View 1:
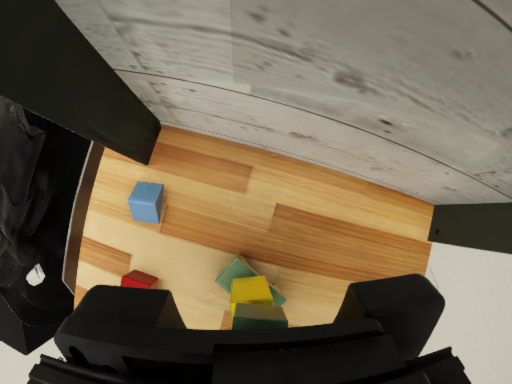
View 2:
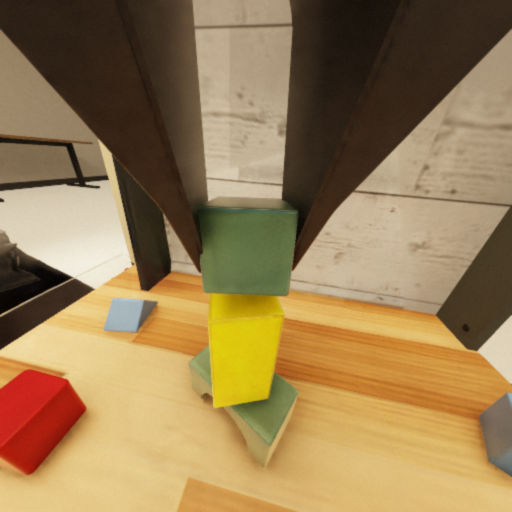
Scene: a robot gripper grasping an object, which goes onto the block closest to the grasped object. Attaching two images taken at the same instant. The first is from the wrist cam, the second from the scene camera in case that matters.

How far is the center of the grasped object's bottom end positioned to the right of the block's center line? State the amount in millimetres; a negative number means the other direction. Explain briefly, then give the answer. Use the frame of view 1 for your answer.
Leading end at [256, 325], block at [253, 319]
Gap along the axis ≈ 8.8 mm
Pushed straight on, it lands at [255, 319]
Its miss has a component of 2.6 px right
Scale that way ≈ 1.51 px/mm
Offset = 2.6 / 1.51 = 1.7 mm
Answer: +1.7

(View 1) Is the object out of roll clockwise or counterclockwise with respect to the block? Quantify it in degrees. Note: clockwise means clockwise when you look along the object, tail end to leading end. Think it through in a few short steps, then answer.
Across its leading end, its midline runs from [233, 323] to [279, 326]
Matched to the block, that would run from [233, 327] to [279, 322]
So it's rolled about 12° clockwise
Answer: Clockwise, 12 deg

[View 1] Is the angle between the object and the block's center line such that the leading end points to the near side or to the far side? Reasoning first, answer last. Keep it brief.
Leading end at [256, 325]
10 mm back along its center line: [257, 331]
If it were straight, that would be at [257, 332]
The difference has a component of 1.2 px to the near side
At about 1.43 px/mm, that's 1.2 / 1.43 = 0.8 mm
Its tail end leans asin(0.8 / 10) = 5° that way, so its leading end points to the far side
Answer: Far side
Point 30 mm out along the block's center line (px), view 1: [255, 341]
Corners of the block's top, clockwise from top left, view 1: [229, 302], [272, 297], [276, 335], [234, 340]
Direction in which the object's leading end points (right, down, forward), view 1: [-0.03, 0.14, 0.99]
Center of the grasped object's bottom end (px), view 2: [248, 275]
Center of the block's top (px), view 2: [243, 292]
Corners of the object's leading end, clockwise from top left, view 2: [219, 259], [280, 261], [289, 298], [202, 294]
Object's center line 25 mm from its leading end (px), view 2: [249, 213]
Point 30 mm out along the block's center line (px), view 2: [246, 225]
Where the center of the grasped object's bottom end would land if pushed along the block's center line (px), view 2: [247, 292]
